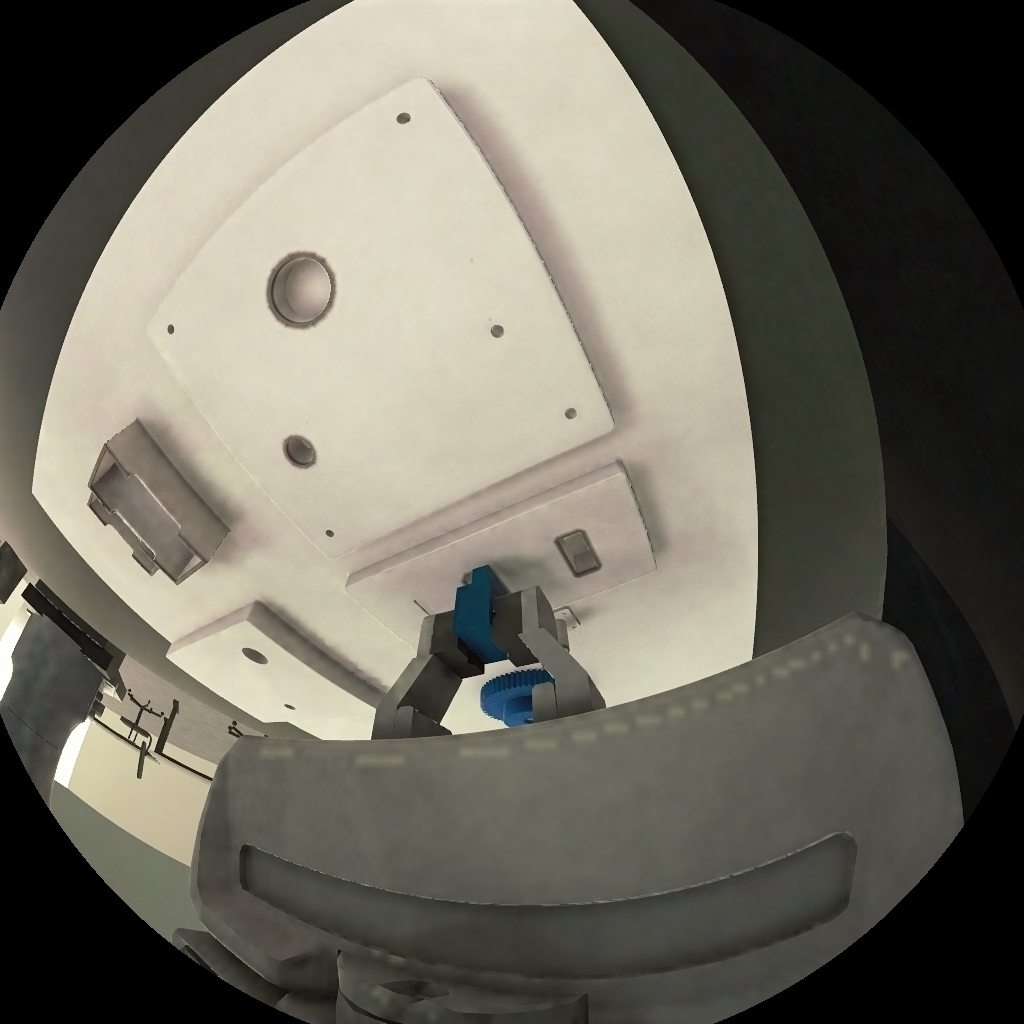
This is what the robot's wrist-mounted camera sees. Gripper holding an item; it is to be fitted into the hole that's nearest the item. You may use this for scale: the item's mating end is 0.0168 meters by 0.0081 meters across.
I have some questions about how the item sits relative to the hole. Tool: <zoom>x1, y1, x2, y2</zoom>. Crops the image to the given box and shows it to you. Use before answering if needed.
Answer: <zoom>380, 470, 580, 670</zoom>
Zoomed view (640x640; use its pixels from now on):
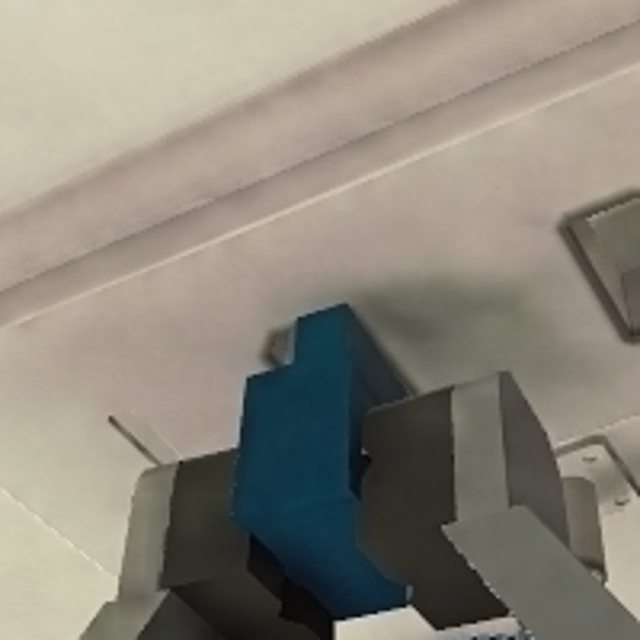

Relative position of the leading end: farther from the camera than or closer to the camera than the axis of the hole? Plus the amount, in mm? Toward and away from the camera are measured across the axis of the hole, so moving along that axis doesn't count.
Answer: closer, 10.7 mm

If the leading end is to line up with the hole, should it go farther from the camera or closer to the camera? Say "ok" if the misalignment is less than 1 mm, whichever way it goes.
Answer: farther

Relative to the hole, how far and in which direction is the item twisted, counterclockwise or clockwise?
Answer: It's twisted 4° clockwise.

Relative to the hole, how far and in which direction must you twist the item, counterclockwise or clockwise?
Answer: Twist it 4° counterclockwise.

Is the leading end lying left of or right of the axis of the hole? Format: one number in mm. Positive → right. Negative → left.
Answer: 0.4

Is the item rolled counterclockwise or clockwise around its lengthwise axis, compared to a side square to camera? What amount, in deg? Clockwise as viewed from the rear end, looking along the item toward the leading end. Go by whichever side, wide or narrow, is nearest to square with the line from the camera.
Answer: counterclockwise, 28°
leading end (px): (347, 361)
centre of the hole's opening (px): (343, 380)
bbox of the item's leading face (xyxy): [291, 302, 406, 407]
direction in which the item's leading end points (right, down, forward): [-0.01, -0.61, 0.80]
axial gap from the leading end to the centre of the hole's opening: 6.5 mm
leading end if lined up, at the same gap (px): (342, 422)
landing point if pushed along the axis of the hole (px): (347, 318)
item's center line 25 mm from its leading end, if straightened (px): (344, 553)
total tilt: 1°
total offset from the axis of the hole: 10.7 mm
